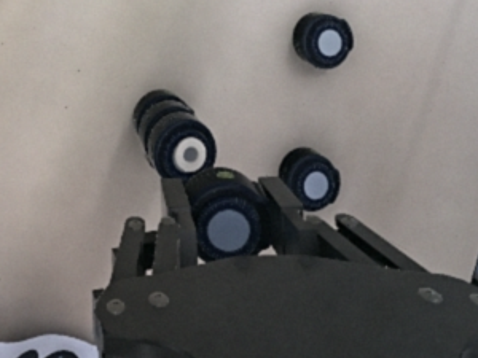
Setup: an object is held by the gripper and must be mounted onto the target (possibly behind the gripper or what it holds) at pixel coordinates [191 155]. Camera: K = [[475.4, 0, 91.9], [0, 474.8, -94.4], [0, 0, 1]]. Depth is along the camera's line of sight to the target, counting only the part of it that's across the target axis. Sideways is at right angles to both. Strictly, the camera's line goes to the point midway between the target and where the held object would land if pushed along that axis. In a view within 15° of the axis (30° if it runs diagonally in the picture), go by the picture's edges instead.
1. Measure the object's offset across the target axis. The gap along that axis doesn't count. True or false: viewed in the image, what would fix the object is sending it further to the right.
True

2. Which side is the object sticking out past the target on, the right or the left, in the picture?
left

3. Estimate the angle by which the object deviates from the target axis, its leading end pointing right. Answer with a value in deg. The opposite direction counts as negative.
12

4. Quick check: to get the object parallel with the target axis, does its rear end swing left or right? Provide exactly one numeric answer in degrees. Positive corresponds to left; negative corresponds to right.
-12
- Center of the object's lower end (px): [221, 206]
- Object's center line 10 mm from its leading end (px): [229, 226]
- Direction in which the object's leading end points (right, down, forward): [0.01, -0.03, 1.00]
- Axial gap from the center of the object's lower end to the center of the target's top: 36.8 mm
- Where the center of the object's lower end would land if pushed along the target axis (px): [184, 159]
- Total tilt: 12 deg
